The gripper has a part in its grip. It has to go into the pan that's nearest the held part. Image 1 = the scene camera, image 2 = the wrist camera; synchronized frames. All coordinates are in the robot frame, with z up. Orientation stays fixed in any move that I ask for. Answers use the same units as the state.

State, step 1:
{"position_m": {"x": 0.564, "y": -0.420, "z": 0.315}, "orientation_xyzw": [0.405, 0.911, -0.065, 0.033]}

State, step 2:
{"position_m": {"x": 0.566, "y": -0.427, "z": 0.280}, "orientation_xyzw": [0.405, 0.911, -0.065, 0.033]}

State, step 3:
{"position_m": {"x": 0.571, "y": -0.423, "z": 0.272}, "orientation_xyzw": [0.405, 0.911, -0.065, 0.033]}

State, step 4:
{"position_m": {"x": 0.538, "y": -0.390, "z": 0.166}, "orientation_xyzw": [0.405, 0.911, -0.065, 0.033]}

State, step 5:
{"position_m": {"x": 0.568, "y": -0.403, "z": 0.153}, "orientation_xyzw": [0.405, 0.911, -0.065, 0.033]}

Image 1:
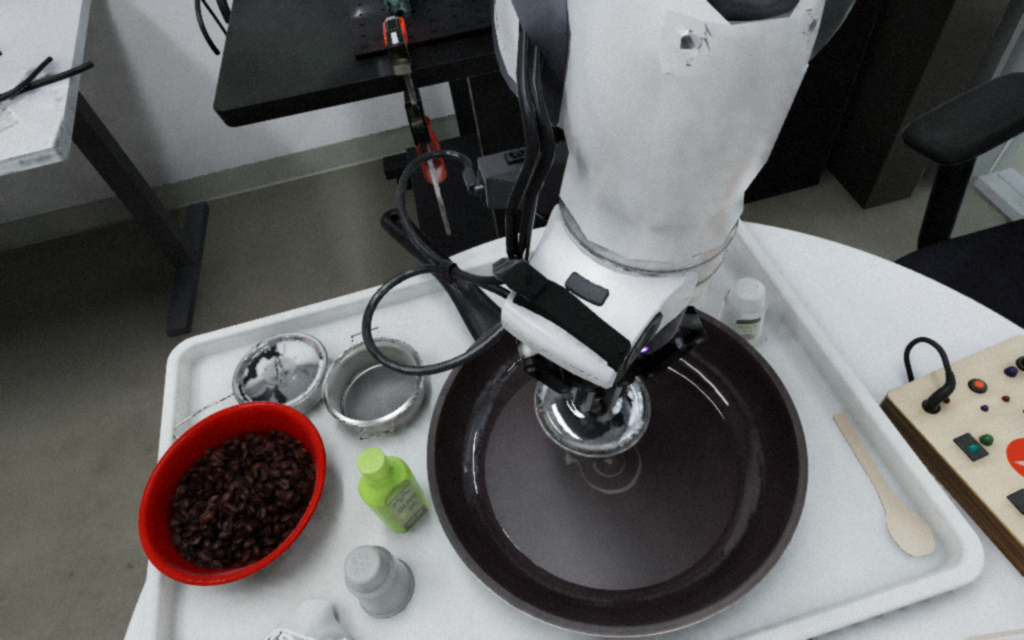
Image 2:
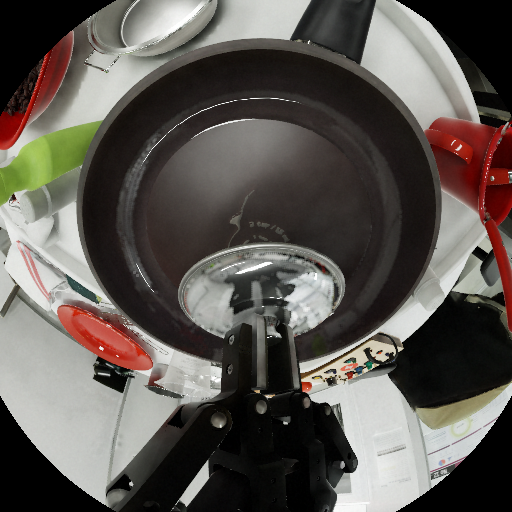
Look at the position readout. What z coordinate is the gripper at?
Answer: 0.153 m
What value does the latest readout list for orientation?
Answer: [0.405, 0.911, -0.065, 0.033]
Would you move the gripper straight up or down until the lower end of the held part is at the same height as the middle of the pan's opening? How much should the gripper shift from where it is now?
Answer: {"x": 0.000, "y": 0.000, "z": -0.031}
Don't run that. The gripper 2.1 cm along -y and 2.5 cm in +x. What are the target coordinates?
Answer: {"x": 0.593, "y": -0.424, "z": 0.153}
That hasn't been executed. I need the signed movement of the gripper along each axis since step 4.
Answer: {"x": 0.030, "y": -0.013, "z": -0.013}
